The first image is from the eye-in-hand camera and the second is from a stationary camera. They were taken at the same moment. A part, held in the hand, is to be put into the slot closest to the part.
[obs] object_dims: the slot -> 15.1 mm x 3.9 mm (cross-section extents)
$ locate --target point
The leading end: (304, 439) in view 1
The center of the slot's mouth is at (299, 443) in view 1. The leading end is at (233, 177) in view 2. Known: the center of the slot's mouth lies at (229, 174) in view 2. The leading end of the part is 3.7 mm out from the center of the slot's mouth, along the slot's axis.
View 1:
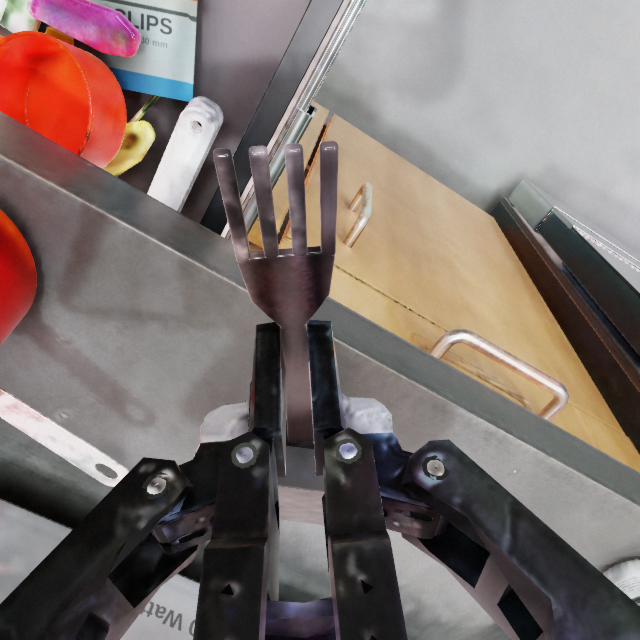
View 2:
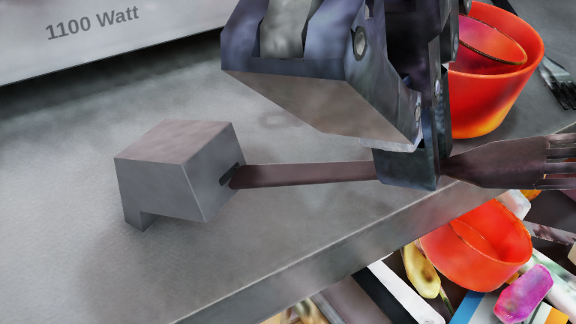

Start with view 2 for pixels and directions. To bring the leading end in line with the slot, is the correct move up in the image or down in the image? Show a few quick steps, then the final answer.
Leading end at (233, 177), slot at (229, 174)
Gap along the axis ≈ 3.7 mm
Pushed straight in, it lands at (227, 176)
Its miss has a component of 3.0 px down in the image
Scale that way ≈ 2.24 px/mm
Offset = 3.0 / 2.24 = 1.3 mm
So: up
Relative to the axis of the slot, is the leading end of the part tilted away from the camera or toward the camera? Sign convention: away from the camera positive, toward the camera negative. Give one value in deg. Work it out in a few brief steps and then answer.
If it were straight, the part would be seen about 50° from end-on
It's seen about 48° from end-on
Its tail end leans 50 - 48 = 2° toward the camera, so its leading end points away from the camera
So: 2
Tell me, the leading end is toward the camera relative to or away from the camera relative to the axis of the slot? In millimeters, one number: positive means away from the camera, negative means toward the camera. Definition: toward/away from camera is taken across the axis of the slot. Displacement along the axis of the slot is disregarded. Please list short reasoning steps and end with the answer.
View 2: leading end at (233, 177), slot at (229, 174)
View 1: leading end at (304, 439), slot at (299, 443)
Let g be the gap along the axis, d the offset away from view 2's camera, and s the offset downward in view 2
s ≈ 1.3 mm
In view 2 it looks 1.9 mm out along the axis: 0.76 g + 0.65 d = 1.9
In view 1 it looks 1.9 mm across the axis (right is positive): -0.71 d + 0.7 s = 1.9
Solving: g = 3.7 mm, d = -1.4 mm
So: -1.4
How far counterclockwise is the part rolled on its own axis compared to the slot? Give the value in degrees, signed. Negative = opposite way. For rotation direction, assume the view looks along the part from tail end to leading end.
12
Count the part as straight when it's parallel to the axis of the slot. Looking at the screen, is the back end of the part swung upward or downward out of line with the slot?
upward
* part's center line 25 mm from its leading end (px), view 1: (302, 418)
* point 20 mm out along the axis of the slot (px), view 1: (300, 421)
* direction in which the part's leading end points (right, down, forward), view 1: [0.01, 0.51, 0.86]
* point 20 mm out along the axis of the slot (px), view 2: (265, 177)
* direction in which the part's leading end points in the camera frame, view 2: [-0.80, 0.06, 0.60]
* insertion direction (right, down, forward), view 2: [-0.81, -0.07, 0.58]
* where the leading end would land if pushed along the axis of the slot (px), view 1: (304, 443)
